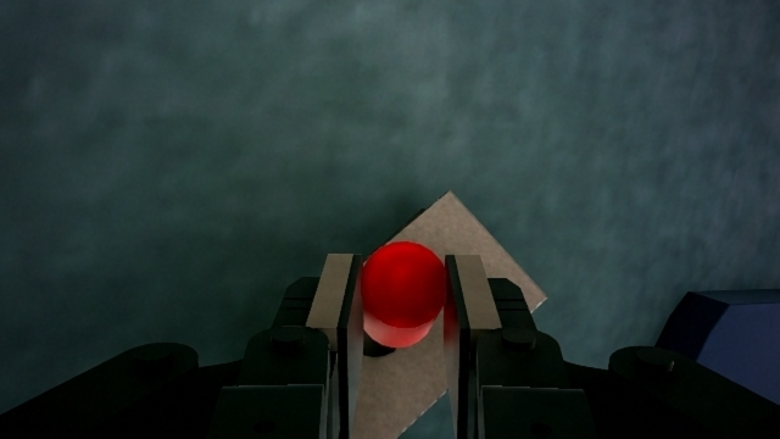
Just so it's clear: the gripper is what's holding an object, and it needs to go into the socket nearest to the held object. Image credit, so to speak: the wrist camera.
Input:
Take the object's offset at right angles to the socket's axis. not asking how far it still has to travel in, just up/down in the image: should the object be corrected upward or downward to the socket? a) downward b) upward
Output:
b
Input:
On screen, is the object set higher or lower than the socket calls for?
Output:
lower
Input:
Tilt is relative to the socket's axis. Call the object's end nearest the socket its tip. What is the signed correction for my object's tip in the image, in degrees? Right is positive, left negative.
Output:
-4°
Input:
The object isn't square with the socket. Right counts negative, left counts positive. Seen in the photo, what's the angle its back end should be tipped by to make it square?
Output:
-4°
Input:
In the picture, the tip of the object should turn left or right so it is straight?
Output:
left
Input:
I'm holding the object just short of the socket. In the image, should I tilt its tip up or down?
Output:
Up
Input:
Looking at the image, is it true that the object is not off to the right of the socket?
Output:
No
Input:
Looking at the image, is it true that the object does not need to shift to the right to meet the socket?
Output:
Yes
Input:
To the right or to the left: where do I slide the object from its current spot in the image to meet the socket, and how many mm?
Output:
To the left, 2.8 mm
